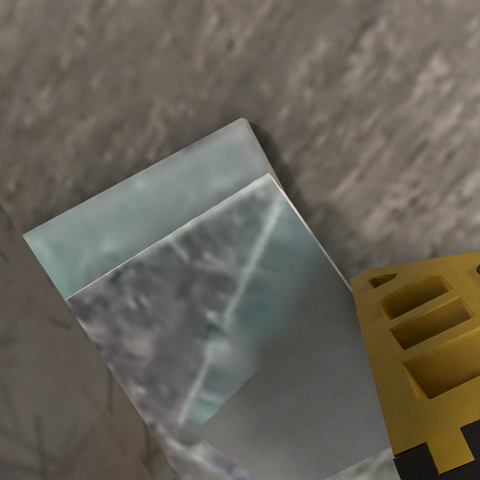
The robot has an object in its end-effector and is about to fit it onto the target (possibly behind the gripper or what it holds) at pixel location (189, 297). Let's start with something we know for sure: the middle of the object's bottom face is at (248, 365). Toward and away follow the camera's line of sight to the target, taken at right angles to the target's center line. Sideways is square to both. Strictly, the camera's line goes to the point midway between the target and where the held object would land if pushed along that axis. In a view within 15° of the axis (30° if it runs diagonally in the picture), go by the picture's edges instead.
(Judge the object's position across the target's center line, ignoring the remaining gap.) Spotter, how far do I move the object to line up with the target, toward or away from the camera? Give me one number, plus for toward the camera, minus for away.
+6.6 mm
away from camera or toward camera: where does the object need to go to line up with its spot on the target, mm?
toward camera, 6.6 mm
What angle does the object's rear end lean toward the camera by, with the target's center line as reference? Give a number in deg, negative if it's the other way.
-8
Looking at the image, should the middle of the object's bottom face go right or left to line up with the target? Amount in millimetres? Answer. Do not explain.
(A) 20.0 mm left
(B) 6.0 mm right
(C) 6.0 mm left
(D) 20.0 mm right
A
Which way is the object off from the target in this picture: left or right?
right
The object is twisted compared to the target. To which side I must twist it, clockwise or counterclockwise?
Clockwise
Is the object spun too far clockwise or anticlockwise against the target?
anticlockwise
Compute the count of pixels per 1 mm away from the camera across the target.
3.7
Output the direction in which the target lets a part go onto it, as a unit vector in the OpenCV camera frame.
[0.10, -0.18, 0.98]
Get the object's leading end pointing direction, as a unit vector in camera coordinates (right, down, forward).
[0.14, -0.31, 0.94]
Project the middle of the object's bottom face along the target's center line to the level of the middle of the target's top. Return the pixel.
(251, 348)
